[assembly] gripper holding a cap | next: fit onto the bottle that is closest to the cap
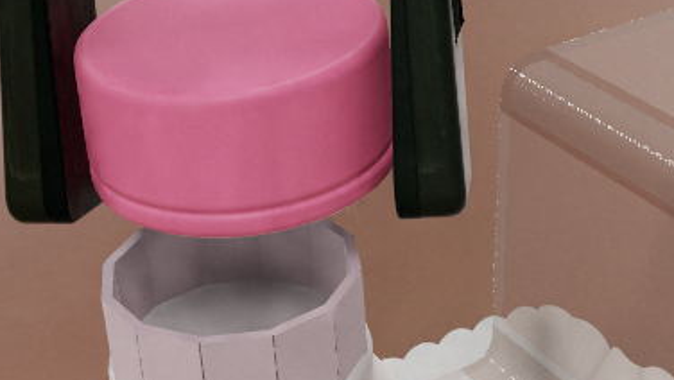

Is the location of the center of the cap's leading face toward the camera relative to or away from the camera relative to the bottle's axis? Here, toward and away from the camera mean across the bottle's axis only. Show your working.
Lower end at [245, 161], bottle at [230, 266]
Gap along the axis ≈ 11.2 mm
Pushed straight on, it lands at [253, 236]
Its miss has a component of 27.8 px away from the camera
Scale that way ≈ 3.98 px/mm
Offset = 27.8 / 3.98 = 7.0 mm
Final answer: Away

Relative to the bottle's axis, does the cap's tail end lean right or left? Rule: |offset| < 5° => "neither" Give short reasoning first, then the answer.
Lower end at [245, 161]
10 mm back along its center line: [236, 91]
If it were straight, that would be at [238, 91]
The difference has a component of 1.3 px left
At about 7.95 px/mm, that's 1.3 / 7.95 = 0.2 mm
Its tail end leans asin(0.2 / 10) = 1° that way, so its lower end points right
Final answer: neither

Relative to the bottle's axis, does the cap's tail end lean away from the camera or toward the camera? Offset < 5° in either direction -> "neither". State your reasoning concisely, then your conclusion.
Lower end at [245, 161]
10 mm back along its center line: [236, 91]
If it were straight, that would be at [238, 91]
The difference has a component of 0.1 px toward the camera
At about 3.4 px/mm, that's 0.1 / 3.4 = 0.0 mm
Its tail end leans asin(0.0 / 10) = 0° that way
Final answer: neither
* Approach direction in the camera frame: [0.09, 0.88, 0.47]
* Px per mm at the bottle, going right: 7.8
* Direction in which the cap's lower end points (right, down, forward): [0.11, 0.88, 0.47]
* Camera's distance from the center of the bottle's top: 19.6 cm
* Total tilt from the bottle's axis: 1°
